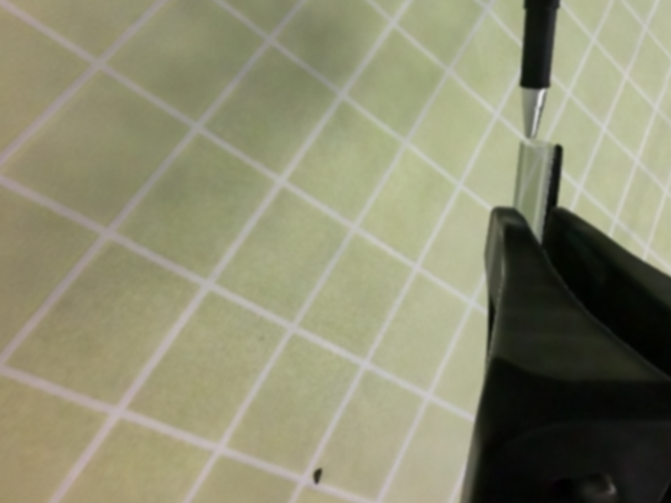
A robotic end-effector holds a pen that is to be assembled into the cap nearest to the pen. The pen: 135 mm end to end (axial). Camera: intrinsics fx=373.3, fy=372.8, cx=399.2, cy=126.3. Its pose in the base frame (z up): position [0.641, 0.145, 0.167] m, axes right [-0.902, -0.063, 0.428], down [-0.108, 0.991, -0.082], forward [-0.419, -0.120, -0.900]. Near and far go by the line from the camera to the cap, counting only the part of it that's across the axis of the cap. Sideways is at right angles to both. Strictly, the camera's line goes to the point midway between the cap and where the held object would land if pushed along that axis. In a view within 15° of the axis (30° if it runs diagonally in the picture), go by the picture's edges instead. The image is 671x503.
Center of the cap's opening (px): (536,143)
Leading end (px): (529,137)
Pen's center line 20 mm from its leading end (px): (535,70)
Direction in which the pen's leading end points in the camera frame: [0.01, 0.96, 0.27]
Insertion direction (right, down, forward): [-0.04, 0.97, 0.22]
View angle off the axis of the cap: 76.4°
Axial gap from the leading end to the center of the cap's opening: 1.5 mm
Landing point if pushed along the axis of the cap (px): (529,142)
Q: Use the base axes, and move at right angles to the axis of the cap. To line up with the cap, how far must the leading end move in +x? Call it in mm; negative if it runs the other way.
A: -1.6
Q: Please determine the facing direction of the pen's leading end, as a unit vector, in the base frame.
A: [-0.23, 0.92, -0.32]
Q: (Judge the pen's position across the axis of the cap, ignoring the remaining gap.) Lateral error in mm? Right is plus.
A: -2.1 mm
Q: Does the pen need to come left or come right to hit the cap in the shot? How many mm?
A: Right, 2.1 mm
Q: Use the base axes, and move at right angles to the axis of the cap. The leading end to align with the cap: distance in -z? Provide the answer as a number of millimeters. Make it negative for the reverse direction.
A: -1.3
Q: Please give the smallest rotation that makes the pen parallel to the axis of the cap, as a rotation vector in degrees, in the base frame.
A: [2, -1, -4]
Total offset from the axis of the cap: 2.1 mm
